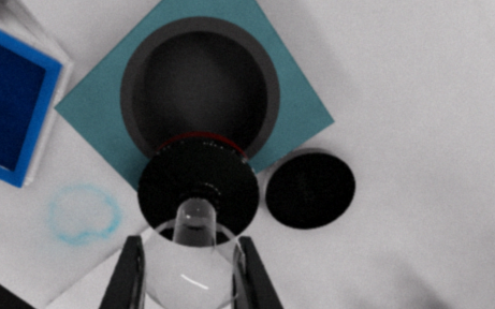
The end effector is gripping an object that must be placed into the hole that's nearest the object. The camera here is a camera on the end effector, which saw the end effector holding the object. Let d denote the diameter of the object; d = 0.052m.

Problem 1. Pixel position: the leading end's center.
(199, 182)
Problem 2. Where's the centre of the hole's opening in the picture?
(198, 105)
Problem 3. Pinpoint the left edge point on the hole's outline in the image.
(131, 101)
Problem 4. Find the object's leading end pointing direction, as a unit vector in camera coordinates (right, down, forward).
[0.08, -0.50, 0.86]
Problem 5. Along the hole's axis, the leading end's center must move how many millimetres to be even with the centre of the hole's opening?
Unclear from nearly end-on: probably 0 to 11 mm. A look from the side would settle it.
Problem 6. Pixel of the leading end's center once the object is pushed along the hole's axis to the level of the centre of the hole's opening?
(199, 178)
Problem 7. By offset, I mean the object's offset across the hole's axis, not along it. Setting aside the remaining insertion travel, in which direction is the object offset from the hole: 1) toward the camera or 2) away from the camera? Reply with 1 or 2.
2
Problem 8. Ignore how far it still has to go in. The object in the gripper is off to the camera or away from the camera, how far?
Away from the camera, 34.3 mm.
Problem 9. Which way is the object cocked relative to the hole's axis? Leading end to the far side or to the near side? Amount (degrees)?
near side, 0.9°
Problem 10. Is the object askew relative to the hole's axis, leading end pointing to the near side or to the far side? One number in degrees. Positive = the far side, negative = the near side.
-0.9
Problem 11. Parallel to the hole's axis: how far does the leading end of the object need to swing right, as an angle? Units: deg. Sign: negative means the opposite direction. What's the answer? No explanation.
-0.6
